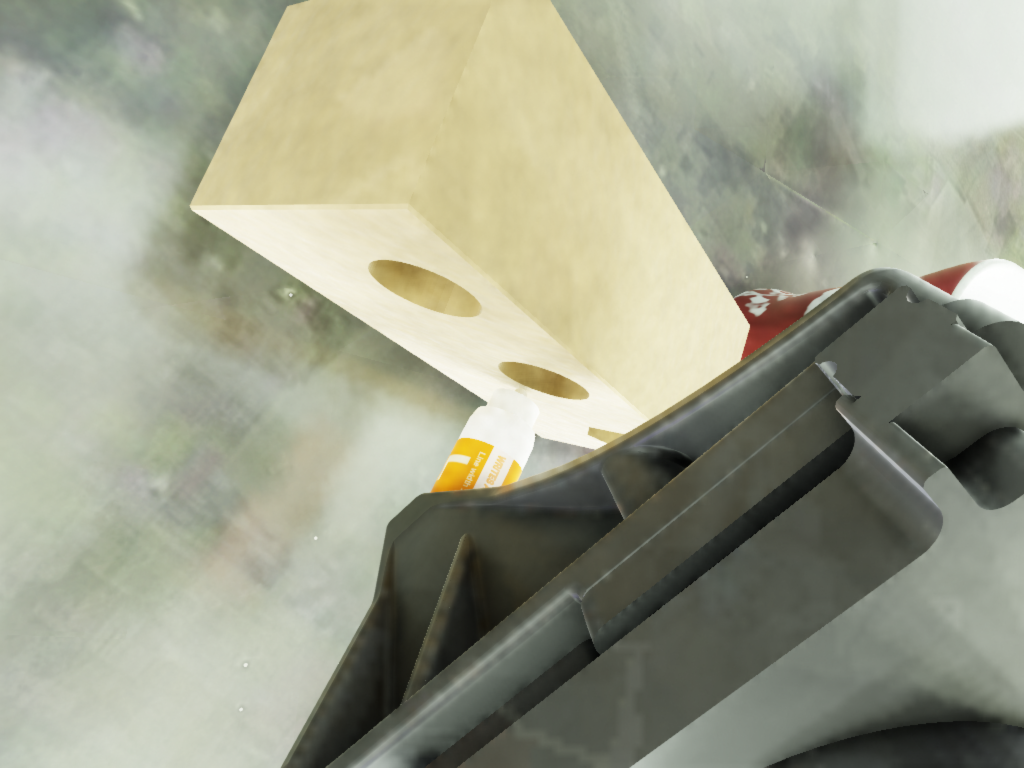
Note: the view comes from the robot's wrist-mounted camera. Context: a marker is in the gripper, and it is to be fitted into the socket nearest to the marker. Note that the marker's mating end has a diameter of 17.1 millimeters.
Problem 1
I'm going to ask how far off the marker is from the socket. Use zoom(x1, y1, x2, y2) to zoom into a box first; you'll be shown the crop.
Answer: zoom(460, 320, 670, 530)
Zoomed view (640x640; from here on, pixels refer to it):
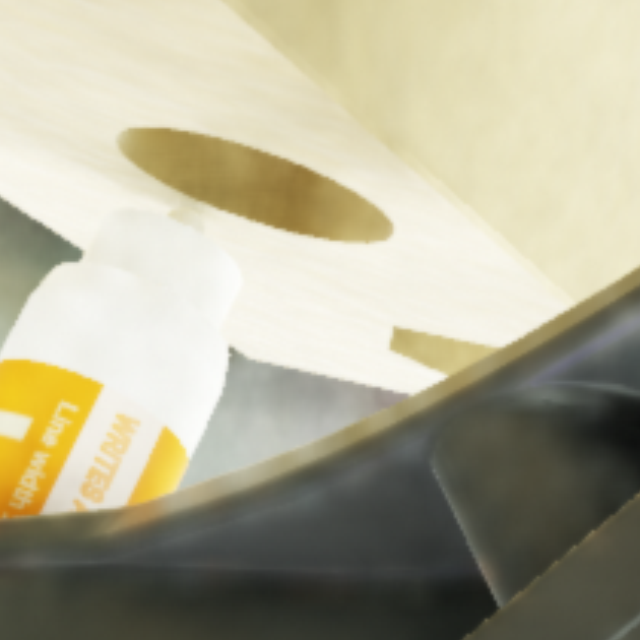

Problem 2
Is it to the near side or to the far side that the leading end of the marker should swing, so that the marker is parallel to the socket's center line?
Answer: Near side

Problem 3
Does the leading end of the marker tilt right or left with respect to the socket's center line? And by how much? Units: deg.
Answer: Right, 6 degrees

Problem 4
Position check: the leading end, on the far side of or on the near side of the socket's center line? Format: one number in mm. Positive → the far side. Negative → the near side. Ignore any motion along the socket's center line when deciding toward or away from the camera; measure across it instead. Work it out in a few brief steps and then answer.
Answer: Leading end at (191, 211), socket at (254, 187)
Gap along the axis ≈ 1.3 mm
Pushed straight in, it lands at (196, 197)
Its miss has a component of 28.9 px to the far side
Scale that way ≈ 2.91 px/mm
Offset = 28.9 / 2.91 = 9.9 mm
Answer: +9.9

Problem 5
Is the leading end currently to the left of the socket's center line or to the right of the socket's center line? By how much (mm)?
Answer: Left, 4.0 mm

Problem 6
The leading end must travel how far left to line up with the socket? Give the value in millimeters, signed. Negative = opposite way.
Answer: -4.0
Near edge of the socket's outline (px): (268, 152)
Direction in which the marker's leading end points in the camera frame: [0.41, -0.81, 0.42]
